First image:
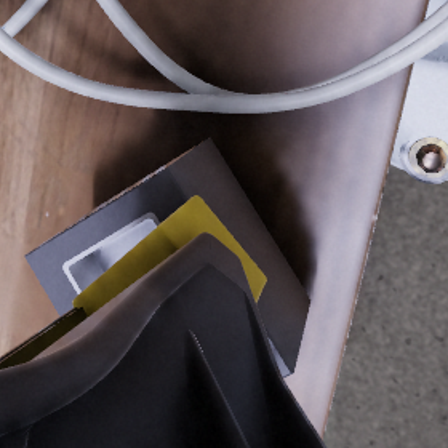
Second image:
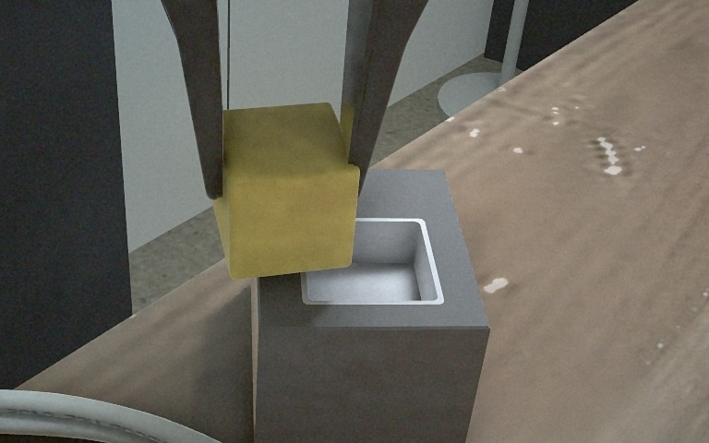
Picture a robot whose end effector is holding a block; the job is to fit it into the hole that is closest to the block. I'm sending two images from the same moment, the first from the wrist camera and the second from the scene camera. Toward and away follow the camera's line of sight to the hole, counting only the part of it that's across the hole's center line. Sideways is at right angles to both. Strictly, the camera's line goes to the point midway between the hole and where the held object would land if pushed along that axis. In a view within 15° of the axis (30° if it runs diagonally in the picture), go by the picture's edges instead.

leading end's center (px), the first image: [194, 267]
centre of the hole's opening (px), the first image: [136, 289]
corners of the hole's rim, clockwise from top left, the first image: [66, 267], [150, 216], [209, 313], [122, 360]
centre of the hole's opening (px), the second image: [367, 258]
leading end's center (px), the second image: [280, 236]
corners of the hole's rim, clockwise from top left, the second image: [301, 220], [419, 221], [438, 300], [308, 300]
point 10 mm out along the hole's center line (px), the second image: [371, 221]
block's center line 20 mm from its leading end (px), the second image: [282, 158]
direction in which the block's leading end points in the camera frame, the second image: [-0.07, 0.78, 0.62]
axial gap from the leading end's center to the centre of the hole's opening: 5.0 mm
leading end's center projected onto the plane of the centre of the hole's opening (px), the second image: [279, 254]
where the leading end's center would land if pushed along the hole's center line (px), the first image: [200, 259]
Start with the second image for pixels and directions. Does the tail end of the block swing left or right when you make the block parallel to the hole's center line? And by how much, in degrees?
0°
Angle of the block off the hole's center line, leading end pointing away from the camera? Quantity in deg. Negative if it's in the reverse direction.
2
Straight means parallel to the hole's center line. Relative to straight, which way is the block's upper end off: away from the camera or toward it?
Its upper end is off toward the camera.
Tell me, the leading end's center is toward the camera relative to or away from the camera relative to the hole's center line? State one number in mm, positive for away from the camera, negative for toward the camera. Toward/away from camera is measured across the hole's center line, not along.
-1.0
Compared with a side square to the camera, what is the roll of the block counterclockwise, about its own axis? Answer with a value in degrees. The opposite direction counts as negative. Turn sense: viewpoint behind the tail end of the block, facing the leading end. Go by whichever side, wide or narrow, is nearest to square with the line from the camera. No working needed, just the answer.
12
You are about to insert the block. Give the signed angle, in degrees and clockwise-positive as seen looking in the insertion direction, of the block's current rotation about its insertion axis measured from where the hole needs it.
-9°
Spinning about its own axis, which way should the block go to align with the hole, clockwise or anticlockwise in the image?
It should go clockwise.
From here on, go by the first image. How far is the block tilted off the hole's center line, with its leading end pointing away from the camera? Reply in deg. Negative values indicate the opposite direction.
1
